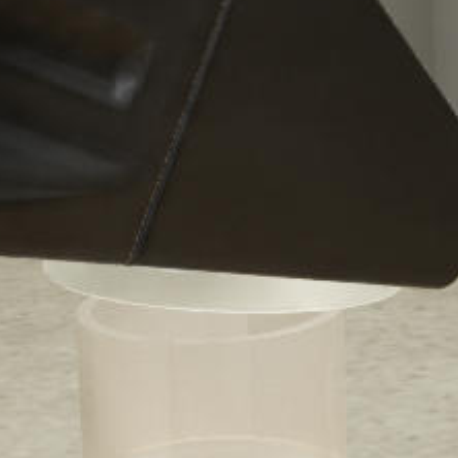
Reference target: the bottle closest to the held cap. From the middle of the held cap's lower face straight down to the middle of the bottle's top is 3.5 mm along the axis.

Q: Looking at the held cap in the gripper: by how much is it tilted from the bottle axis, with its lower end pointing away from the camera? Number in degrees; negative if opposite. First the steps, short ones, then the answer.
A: Lower end at (225, 275)
10 mm back along its center line: (229, 164)
If it were straight, that would be at (221, 165)
The difference has a component of 1.0 px farther from the camera
At about 1.77 px/mm, that's 1.0 / 1.77 = 0.6 mm
Its top leans asin(0.6 / 10) = 3° that way, so its lower end points closer to the camera
Answer: -3
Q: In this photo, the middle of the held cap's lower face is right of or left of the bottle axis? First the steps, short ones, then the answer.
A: Lower end at (225, 275), bottle at (210, 304)
Gap along the axis ≈ 3.5 mm
Pushed straight on, it lands at (226, 313)
Its miss has a component of 15.7 px right
Scale that way ≈ 10.92 px/mm
Offset = 15.7 / 10.92 = 1.4 mm
Answer: right
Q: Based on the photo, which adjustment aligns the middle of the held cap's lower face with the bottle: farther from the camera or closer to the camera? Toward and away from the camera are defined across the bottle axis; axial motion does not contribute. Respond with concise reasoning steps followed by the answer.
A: Lower end at (225, 275), bottle at (210, 304)
Gap along the axis ≈ 3.5 mm
Pushed straight on, it lands at (226, 313)
Its miss has a component of 9.8 px closer to the camera
Scale that way ≈ 2.91 px/mm
Offset = 9.8 / 2.91 = 3.4 mm
Answer: farther
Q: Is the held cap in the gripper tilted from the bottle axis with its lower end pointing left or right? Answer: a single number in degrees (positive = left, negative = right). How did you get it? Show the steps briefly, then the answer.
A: Lower end at (225, 275)
10 mm back along its center line: (229, 164)
If it were straight, that would be at (221, 165)
The difference has a component of 8.8 px right
At about 11.21 px/mm, that's 8.8 / 11.21 = 0.8 mm
Its top leans asin(0.8 / 10) = 5° that way, so its lower end points left
Answer: 5
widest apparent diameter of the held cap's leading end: 362 px
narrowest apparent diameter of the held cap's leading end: 68 px
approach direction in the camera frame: [0.03, 0.99, 0.13]
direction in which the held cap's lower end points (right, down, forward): [-0.05, 1.00, 0.07]
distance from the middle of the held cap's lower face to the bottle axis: 3.7 mm
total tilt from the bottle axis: 6°
